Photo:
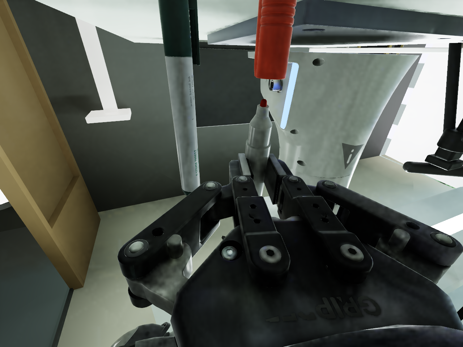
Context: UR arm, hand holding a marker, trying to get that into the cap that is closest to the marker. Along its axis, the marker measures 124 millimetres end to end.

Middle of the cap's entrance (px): [270, 77]
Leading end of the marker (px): [264, 99]
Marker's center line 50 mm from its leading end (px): [255, 164]
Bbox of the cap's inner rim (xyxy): [257, 76, 283, 79]
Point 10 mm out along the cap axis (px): [268, 96]
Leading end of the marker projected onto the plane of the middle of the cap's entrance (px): [266, 77]
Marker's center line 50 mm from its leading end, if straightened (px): [257, 172]
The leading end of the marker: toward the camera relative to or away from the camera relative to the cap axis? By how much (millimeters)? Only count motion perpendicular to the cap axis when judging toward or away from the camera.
Can't tell exactly from this view: somewhere between 15.0 mm toward and 9.0 mm away. A closer look or another angle would help.
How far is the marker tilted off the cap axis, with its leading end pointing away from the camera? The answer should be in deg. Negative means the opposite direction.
-10.6
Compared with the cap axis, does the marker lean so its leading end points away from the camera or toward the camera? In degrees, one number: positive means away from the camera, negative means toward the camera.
-10.6
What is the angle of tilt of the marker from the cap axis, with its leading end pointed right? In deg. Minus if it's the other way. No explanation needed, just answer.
2.5
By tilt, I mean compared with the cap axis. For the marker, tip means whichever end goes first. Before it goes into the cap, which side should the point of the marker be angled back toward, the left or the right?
It should be angled back toward the left.
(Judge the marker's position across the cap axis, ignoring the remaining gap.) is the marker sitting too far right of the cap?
no
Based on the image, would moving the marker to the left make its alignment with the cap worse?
Yes
